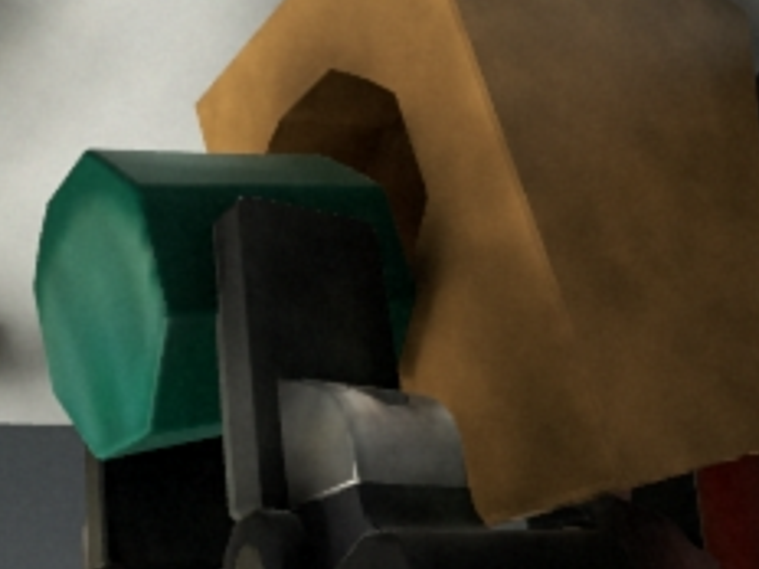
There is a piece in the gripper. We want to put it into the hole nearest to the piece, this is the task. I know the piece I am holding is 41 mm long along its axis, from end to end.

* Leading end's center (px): (328, 288)
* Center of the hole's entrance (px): (331, 202)
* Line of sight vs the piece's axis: 52 degrees
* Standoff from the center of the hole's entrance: 3.3 mm
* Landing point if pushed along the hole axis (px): (344, 288)
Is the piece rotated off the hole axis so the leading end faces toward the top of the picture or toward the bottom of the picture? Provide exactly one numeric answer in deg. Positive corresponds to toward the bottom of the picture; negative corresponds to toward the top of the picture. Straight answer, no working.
-1
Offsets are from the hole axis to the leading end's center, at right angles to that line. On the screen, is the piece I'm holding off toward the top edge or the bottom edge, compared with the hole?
bottom
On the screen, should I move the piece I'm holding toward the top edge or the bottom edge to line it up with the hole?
top
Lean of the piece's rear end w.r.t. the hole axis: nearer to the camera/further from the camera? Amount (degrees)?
0 degrees
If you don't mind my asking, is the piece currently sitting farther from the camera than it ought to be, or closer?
closer
